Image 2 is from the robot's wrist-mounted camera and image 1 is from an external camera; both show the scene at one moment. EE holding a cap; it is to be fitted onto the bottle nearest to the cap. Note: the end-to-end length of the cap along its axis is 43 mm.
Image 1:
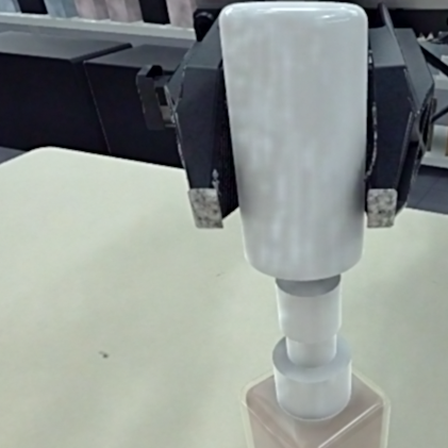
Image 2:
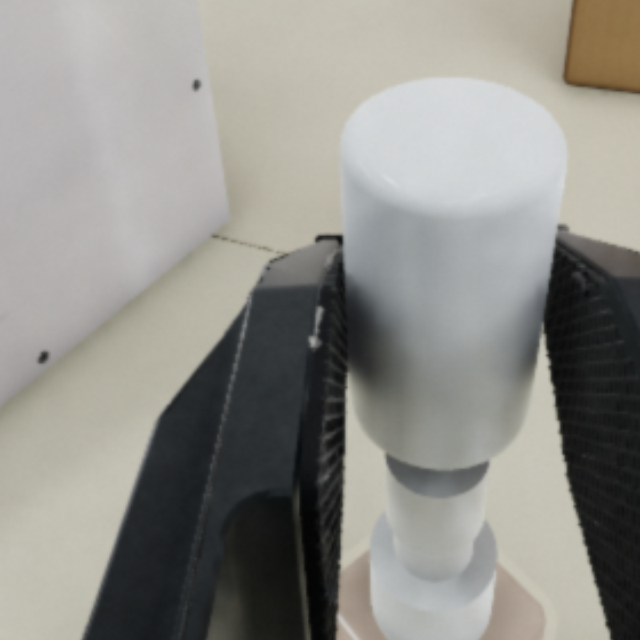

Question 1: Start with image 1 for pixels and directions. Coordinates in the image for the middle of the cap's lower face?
(304, 251)

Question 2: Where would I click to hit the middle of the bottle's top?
(308, 274)

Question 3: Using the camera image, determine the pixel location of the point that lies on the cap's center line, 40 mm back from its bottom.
(294, 24)

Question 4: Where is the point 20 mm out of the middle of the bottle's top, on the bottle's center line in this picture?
(303, 188)

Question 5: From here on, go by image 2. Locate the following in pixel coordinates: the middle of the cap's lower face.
(439, 391)

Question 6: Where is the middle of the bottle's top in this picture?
(437, 447)

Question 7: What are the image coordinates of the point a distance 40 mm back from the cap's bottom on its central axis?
(452, 148)

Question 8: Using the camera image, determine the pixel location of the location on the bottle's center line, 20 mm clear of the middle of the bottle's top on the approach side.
(441, 342)

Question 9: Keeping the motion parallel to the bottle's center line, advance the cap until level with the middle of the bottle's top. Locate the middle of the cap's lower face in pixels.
(437, 429)

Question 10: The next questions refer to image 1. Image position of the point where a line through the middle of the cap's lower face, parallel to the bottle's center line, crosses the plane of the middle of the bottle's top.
(306, 282)

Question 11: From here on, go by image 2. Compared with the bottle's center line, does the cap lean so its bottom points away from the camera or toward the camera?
Away

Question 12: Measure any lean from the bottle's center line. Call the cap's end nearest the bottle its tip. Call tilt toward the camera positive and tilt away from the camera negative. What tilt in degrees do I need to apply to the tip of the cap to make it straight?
+4°

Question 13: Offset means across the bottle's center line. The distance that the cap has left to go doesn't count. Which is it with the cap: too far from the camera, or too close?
Too far from the camera, 3.1 mm.

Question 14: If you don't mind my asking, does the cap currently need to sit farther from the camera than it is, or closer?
closer

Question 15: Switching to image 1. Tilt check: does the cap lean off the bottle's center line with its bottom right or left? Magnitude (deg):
0°
